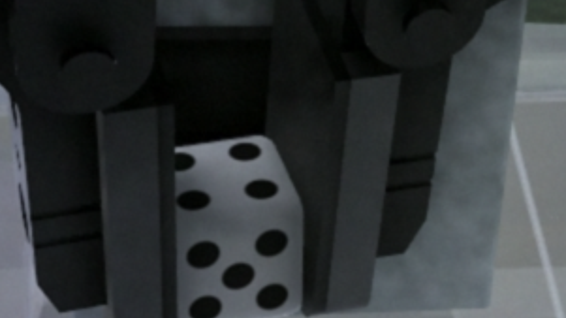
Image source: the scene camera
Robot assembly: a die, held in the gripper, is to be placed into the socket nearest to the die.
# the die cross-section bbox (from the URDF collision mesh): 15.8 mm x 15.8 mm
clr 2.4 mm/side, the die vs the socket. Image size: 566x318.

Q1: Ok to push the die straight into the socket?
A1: Not yet. Swing the die's back end 12 degrees to the left and 4 degrees further from the camera, pivoting on its leading end. Move the die 5.9 mm nearer to the camera. Then slide it straight in.
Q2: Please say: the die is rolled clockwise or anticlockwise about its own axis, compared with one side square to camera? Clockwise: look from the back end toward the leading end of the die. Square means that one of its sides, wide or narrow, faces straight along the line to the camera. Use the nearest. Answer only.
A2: clockwise
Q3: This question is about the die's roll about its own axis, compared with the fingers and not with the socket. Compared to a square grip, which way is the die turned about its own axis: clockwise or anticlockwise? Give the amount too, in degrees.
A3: 0 degrees
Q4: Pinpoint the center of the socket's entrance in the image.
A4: (200, 112)
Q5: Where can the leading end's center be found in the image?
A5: (205, 193)
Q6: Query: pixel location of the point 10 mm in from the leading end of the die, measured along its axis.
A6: (225, 244)
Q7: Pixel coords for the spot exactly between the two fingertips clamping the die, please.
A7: (223, 227)
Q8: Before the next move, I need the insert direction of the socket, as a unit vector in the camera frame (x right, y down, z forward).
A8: [-0.15, -0.61, 0.78]
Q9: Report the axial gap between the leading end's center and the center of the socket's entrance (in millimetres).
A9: 7.6
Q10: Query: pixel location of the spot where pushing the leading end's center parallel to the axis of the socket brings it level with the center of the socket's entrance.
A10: (204, 152)
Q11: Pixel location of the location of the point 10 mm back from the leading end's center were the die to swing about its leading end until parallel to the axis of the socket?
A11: (207, 251)
